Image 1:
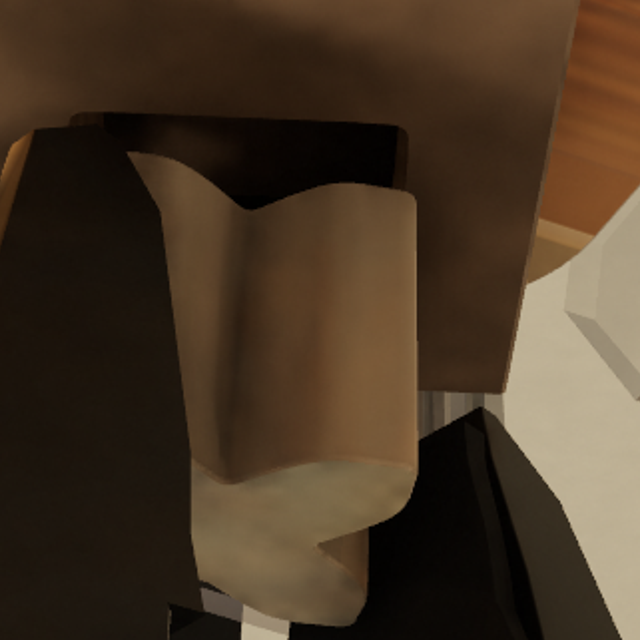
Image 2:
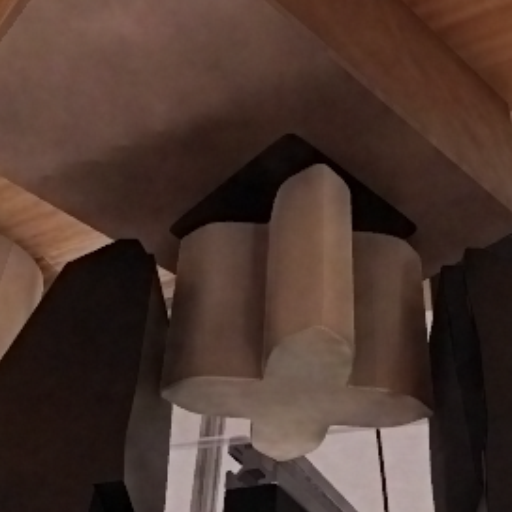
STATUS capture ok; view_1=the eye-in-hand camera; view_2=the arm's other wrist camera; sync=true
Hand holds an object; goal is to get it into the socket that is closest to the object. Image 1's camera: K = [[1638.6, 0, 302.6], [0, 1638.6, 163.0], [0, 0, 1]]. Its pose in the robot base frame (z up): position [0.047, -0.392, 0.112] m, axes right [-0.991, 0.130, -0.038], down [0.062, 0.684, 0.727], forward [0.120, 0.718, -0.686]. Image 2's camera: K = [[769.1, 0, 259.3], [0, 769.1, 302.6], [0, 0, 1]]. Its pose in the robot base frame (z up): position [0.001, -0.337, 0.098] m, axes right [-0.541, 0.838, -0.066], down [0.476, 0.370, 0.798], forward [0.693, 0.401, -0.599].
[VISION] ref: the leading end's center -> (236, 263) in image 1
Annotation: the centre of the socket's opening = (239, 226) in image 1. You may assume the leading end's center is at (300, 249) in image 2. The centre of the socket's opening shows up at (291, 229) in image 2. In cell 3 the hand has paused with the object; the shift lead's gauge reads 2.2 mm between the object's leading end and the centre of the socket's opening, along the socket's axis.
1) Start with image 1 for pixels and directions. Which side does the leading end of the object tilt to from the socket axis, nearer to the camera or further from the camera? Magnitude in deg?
nearer, 1 degree
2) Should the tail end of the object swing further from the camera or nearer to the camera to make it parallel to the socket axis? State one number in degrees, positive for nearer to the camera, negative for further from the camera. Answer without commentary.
1
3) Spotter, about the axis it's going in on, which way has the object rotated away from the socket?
Clockwise
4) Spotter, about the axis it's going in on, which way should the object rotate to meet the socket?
Counterclockwise
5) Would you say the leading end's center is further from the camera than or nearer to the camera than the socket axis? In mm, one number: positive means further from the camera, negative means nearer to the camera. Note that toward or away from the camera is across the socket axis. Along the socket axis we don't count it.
2.1
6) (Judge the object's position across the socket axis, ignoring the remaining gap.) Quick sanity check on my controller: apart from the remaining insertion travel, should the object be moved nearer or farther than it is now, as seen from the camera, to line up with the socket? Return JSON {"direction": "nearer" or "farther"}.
{"direction": "nearer"}
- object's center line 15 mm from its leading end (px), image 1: (222, 421)
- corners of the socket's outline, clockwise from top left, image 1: (65, 110), (411, 124), (391, 328), (89, 315)
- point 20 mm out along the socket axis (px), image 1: (221, 434)
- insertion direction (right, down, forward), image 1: [0.04, -0.73, 0.69]
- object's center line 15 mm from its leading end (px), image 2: (298, 339)
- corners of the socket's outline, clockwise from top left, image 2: (164, 230), (290, 128), (422, 228), (292, 307)
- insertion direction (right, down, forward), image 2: [0.07, -0.80, 0.60]
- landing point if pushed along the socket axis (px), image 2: (301, 237)
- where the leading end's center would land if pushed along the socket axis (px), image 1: (237, 243)
